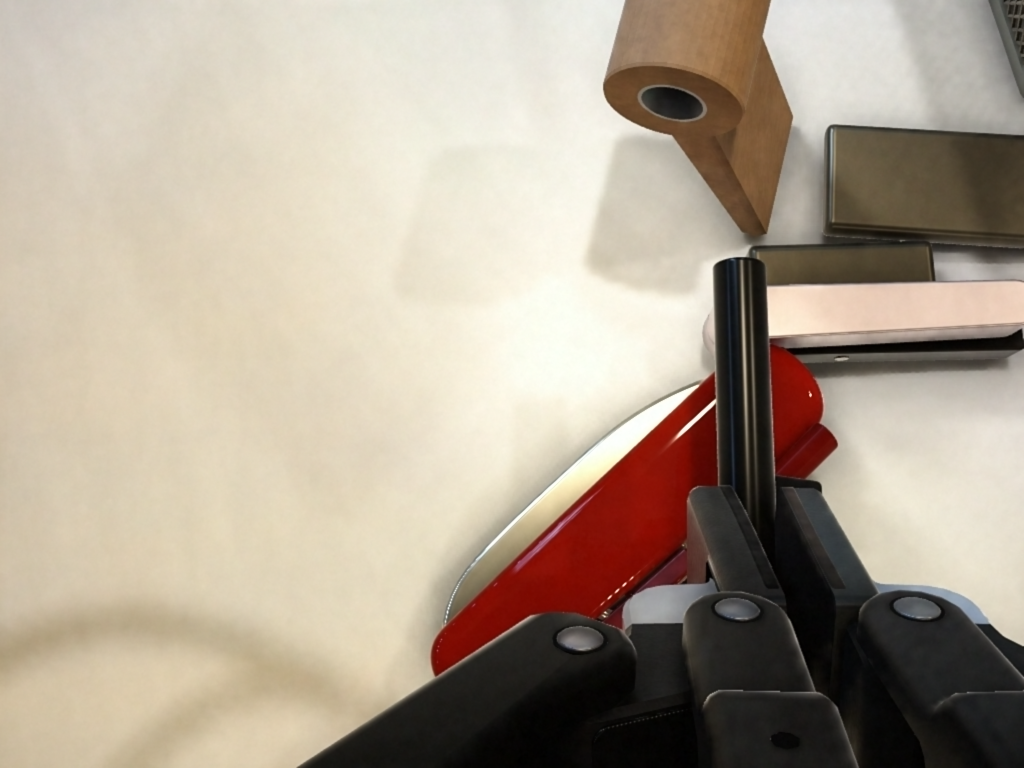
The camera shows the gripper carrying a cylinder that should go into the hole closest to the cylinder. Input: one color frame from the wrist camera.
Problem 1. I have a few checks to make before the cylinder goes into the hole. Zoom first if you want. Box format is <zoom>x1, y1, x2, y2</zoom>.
<zoom>484, 0, 1024, 540</zoom>
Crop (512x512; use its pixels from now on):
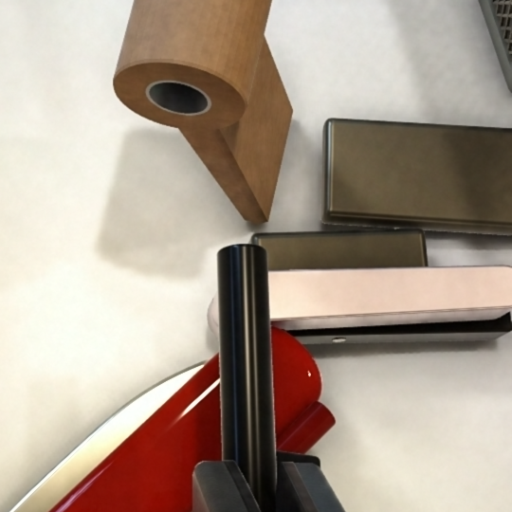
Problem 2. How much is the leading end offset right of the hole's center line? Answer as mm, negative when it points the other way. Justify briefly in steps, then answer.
Leading end at (241, 251), hole at (178, 98)
Gap along the axis ≈ 22.4 mm
Pushed straight in, it lands at (268, 134)
Its miss has a component of 96.2 px right
Scale that way ≈ 5.74 px/mm
Offset = 96.2 / 5.74 = 16.8 mm
So: +16.8
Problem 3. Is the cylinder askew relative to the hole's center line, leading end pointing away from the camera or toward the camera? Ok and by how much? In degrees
away, 1°
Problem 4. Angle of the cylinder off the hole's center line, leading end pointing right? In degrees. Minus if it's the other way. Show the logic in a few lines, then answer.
Leading end at (241, 251)
30 mm back along its center line: (247, 421)
If it were straight, that would be at (203, 416)
The difference has a component of 43.6 px right
At about 6.06 px/mm, that's 43.6 / 6.06 = 7.2 mm
Its tail end leans asin(7.2 / 30) = 14° that way, so its leading end points left
So: -14
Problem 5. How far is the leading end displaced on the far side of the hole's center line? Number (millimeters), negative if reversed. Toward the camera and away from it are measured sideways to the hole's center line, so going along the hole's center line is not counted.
+6.8
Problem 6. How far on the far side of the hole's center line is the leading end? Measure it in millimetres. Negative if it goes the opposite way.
+6.8
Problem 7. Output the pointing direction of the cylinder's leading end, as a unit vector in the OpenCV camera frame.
[0.02, -0.97, 0.23]
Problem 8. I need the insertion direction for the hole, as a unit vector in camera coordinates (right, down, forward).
[0.25, -0.95, 0.19]
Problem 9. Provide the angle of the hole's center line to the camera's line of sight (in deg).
63°
